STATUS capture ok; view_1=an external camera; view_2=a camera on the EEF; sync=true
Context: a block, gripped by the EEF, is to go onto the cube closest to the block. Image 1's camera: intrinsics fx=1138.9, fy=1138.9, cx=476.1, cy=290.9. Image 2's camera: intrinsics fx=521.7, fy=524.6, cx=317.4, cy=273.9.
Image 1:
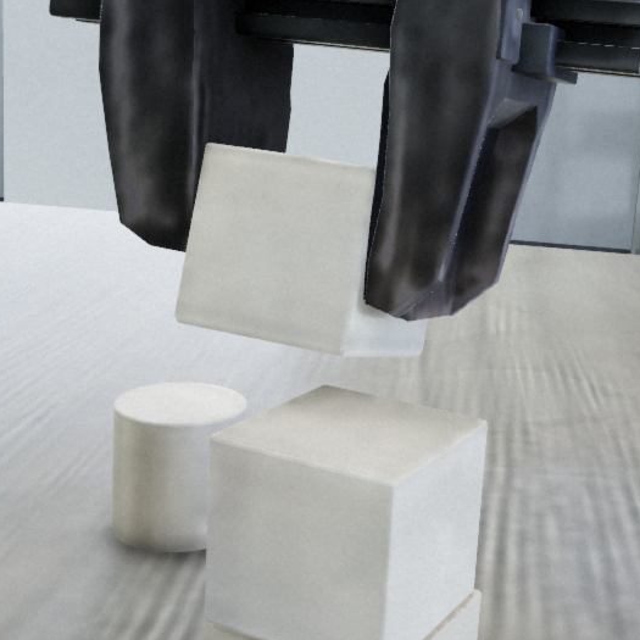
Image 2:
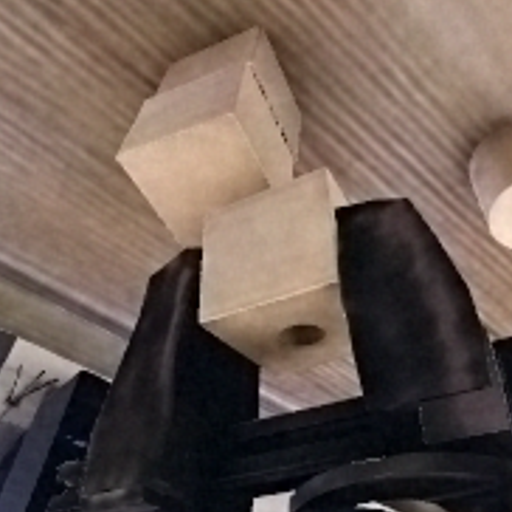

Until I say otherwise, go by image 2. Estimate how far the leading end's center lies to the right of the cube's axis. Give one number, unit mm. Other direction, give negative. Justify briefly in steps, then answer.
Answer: Leading end at (293, 228), cube at (206, 191)
Gap along the axis ≈ 7.1 mm
Pushed straight on, it lands at (294, 209)
Its miss has a component of 90.0 px right
Scale that way ≈ 4.3 px/mm
Offset = 90.0 / 4.3 = 20.9 mm
So: +20.9

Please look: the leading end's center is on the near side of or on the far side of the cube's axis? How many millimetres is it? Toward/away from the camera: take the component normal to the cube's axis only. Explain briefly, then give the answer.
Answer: Image 2: leading end at (293, 228), cube at (206, 191)
Image 1: leading end at (303, 340), cube at (355, 426)
Let g be the gap along the axis, d the offset away from image 2's camera, and s the offset to the right in image 2
s ≈ 20.9 mm
In image 2 it looks 2.5 mm out along the axis: 0.6 g + 0.8 d - 0.11 s = 2.5
In image 1 it looks 12.9 mm out along the axis: 0.94 g + 0.15 d + 0.29 s = 12.9
Solving: g = 7.2 mm, d = 0.6 mm
So: 0.6 mm to the far side

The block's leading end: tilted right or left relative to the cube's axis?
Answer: Left

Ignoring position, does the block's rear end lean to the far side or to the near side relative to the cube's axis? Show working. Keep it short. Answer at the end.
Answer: Leading end at (293, 228)
20 mm back along its center line: (298, 304)
If it were straight, that would be at (290, 291)
The difference has a component of 13.3 px to the far side
At about 3.44 px/mm, that's 13.3 / 3.44 = 3.9 mm
Its rear end leans asin(3.9 / 20) = 11° that way, so its leading end points to the near side
So: Far side
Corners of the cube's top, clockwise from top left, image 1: (205, 433), (323, 382), (491, 419), (396, 481)
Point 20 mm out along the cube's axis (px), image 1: (363, 290)
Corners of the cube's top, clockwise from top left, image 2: (113, 157), (232, 111), (291, 221), (186, 254)
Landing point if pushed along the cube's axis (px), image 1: (301, 384)
